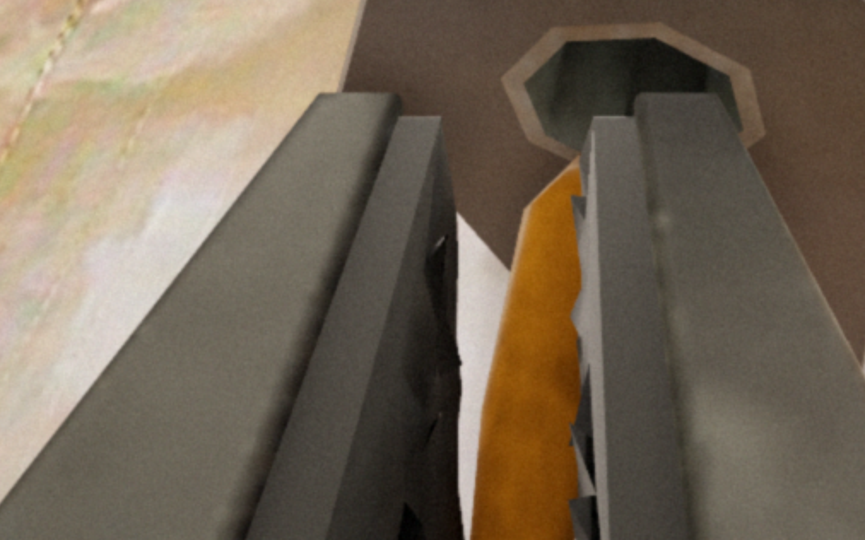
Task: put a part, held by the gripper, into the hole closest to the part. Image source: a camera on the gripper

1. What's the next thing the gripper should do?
Swing the part's tail end 7 degrees toward the camera, pivoting on its leading end. Move the part 2.1 mm right and 3.6 mm toward the camera. Then slide it straight in.
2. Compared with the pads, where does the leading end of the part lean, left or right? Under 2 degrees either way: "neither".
right
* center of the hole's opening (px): (634, 107)
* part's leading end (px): (591, 143)
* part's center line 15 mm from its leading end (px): (548, 386)
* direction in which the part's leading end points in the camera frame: [0.14, -0.89, 0.44]
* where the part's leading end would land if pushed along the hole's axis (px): (592, 137)
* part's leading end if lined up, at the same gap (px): (633, 112)
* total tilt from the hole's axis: 7 degrees
